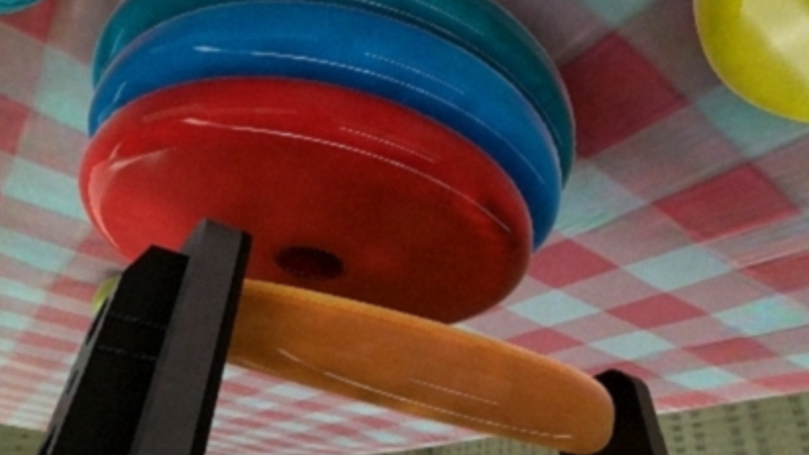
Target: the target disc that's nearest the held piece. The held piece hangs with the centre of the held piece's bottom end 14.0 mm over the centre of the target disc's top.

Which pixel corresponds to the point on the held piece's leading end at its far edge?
(388, 346)

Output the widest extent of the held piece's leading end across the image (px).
428

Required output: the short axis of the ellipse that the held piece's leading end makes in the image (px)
39

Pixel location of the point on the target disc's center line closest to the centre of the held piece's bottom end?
(297, 324)

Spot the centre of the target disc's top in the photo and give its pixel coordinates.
(311, 263)

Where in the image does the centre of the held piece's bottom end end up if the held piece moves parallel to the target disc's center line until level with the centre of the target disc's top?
(406, 274)

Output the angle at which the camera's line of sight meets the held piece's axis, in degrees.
85

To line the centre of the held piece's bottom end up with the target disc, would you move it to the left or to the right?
left

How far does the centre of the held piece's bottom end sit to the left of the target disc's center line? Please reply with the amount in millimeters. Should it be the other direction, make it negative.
-21.2

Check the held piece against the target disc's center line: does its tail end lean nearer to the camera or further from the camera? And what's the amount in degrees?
14° further

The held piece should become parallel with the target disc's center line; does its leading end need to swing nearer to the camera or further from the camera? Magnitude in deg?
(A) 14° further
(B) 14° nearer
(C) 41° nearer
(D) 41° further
A

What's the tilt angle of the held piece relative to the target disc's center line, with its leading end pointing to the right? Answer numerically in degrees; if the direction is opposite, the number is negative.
7

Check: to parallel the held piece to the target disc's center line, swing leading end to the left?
yes

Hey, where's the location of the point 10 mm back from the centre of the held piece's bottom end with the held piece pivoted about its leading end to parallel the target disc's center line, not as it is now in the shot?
(392, 384)

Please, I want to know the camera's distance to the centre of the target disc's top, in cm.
12.9 cm

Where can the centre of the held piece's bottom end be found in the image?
(398, 335)

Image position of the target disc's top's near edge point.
(311, 135)

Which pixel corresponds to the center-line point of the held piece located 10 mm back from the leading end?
(385, 384)

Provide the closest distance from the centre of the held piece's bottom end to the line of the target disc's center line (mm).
21.3
